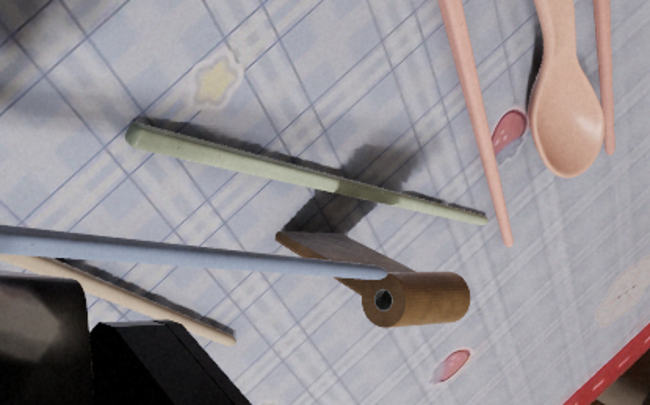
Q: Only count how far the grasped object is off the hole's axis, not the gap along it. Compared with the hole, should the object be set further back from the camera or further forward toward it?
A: Further back
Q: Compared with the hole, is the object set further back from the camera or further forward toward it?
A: Further forward
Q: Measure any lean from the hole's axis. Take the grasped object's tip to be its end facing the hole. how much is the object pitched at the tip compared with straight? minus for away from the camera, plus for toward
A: +4°
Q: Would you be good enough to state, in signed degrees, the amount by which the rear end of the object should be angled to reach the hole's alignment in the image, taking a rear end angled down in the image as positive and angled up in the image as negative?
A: +4°
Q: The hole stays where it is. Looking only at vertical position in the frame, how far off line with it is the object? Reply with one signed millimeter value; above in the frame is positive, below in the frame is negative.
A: +9.4 mm
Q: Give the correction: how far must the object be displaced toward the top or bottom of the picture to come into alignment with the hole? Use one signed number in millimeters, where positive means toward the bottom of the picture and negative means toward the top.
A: +9.4 mm
